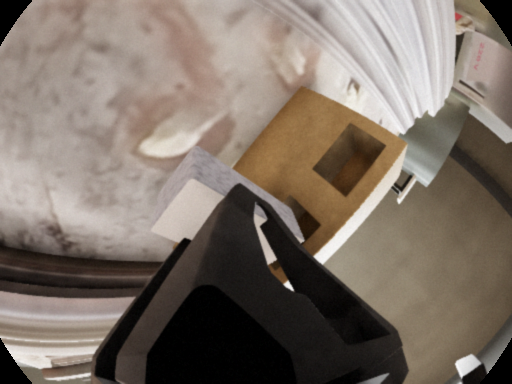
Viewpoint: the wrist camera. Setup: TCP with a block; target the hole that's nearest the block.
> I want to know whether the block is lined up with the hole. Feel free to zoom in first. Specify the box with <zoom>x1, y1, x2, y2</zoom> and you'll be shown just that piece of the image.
<zoom>120, 100, 380, 360</zoom>
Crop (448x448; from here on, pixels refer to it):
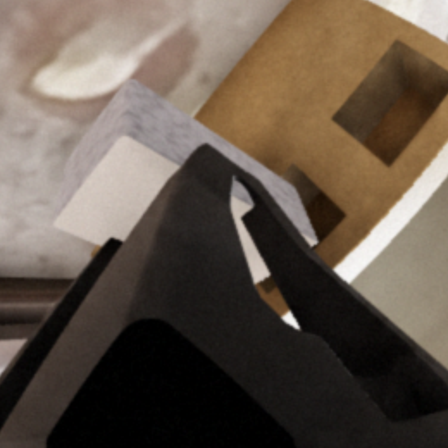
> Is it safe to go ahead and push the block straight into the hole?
No. Swing the block's back end 13 degrees toward the bottom of the picture and 16 degrees toward the viewer, pivoting on its leading end. Roll it 13 degrees anticlockwise, as seen from its back end. Shift the block 4.5 mm toward the top of the picture. Then push it straight in.
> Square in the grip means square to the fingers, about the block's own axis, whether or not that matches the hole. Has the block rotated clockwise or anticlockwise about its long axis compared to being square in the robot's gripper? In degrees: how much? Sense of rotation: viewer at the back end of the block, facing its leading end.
0 degrees
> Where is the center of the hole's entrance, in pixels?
[281, 228]
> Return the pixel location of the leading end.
[268, 242]
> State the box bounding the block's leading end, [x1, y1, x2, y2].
[227, 188, 320, 294]
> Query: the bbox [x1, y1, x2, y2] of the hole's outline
[224, 162, 346, 295]
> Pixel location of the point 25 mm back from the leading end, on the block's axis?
[204, 211]
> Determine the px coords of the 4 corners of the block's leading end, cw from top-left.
[227, 242], [297, 188], [320, 241], [239, 294]
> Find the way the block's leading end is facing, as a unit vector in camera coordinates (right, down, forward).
[0.70, 0.45, 0.56]
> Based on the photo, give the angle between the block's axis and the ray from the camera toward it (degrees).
45 degrees
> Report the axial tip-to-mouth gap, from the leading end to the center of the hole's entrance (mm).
5.2 mm
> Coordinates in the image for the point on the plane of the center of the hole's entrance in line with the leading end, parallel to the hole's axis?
[276, 243]
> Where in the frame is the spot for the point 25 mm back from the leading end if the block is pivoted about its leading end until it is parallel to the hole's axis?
[219, 237]
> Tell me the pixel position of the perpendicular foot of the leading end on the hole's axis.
[273, 227]
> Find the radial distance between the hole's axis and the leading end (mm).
4.6 mm
